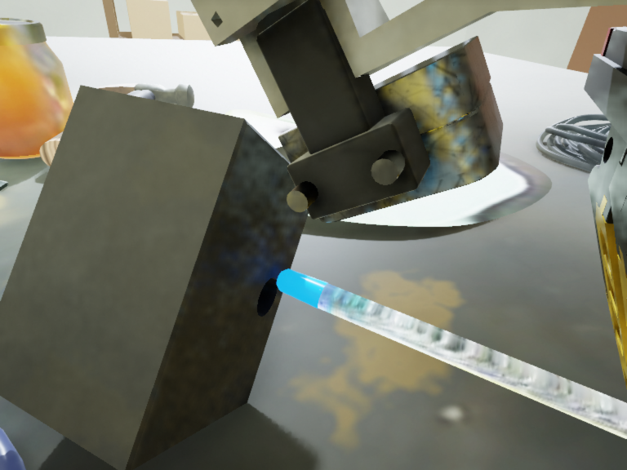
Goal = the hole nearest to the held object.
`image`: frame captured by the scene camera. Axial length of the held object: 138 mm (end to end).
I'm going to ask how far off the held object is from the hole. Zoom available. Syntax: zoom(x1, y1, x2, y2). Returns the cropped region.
zoom(230, 210, 360, 340)
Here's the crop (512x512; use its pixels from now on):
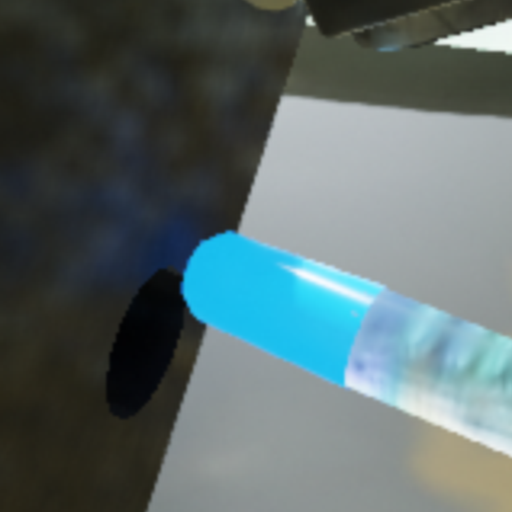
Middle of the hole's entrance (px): (147, 343)
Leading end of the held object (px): (196, 268)
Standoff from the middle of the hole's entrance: 2.2 mm
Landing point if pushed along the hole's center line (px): (173, 260)
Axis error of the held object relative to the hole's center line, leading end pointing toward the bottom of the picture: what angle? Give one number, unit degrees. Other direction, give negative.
-3
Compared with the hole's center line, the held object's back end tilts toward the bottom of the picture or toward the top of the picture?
Down
